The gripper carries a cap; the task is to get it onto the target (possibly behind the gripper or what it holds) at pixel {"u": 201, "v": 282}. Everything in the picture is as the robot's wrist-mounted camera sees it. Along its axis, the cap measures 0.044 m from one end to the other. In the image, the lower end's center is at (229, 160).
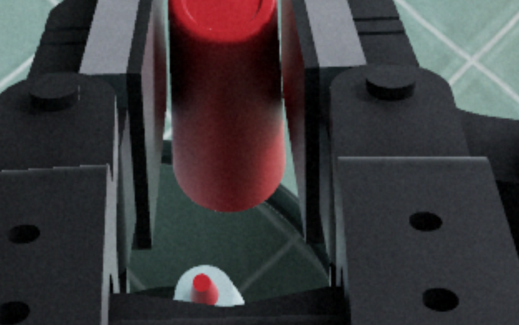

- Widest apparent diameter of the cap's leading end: 113 px
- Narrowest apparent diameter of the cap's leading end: 102 px
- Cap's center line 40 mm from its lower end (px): (222, 15)
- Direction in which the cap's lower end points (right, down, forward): [0.02, 0.60, 0.80]
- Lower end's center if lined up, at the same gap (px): (191, 234)
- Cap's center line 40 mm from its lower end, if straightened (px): (215, 35)
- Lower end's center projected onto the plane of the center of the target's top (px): (235, 214)

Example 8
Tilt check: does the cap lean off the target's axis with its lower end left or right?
Left

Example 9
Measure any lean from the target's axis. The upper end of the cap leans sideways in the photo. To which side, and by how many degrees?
Right, 2°

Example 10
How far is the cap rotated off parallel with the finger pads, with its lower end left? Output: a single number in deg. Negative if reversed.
0

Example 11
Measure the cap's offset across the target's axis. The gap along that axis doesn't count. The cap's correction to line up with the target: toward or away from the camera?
Toward

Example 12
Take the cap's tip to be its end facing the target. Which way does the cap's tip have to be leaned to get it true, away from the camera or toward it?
Away

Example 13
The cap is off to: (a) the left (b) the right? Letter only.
b

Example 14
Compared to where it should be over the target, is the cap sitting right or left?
right
